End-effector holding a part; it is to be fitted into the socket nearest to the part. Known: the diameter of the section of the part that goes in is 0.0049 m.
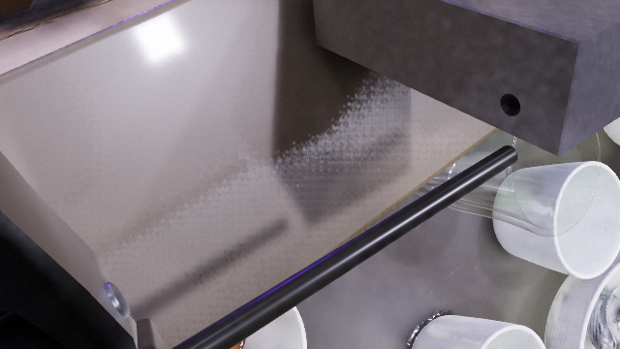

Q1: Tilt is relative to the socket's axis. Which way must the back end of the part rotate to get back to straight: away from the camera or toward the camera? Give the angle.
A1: Toward the camera, 8°
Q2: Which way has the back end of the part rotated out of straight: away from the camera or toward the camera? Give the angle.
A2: Away from the camera, 8°
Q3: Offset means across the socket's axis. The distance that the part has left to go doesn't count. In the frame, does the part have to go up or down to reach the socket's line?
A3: It has to go up in the frame.
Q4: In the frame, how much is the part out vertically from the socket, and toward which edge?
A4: 9.7 mm, toward the bottom edge
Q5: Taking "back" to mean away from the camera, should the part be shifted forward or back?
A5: back
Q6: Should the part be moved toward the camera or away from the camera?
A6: away from the camera
